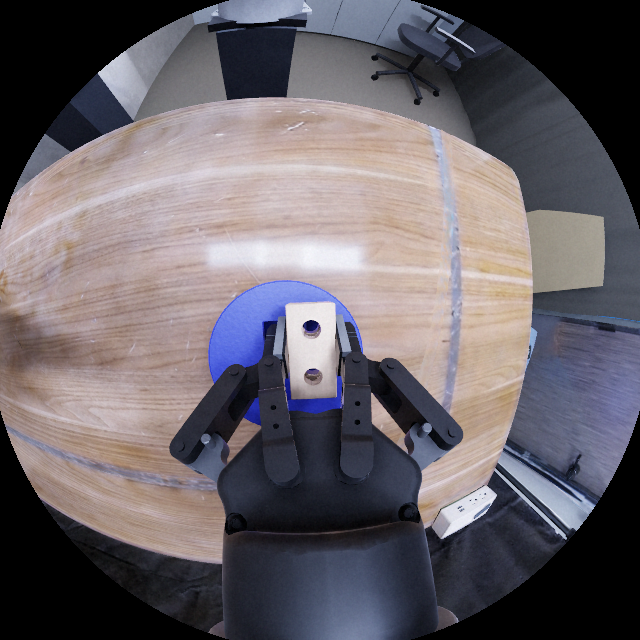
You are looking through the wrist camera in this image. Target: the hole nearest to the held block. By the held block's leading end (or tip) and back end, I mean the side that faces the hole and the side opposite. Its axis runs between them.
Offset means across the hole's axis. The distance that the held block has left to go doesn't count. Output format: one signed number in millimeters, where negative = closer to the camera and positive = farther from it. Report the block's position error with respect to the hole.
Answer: -7
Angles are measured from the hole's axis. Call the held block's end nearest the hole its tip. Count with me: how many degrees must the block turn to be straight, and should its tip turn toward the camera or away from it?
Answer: 3 degrees, toward the camera.
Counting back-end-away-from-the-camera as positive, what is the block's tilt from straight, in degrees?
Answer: -3 degrees
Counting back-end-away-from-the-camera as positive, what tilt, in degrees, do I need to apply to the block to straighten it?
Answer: 3 degrees
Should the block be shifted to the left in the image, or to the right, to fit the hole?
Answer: It should be shifted to the left.
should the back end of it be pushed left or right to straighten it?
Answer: right
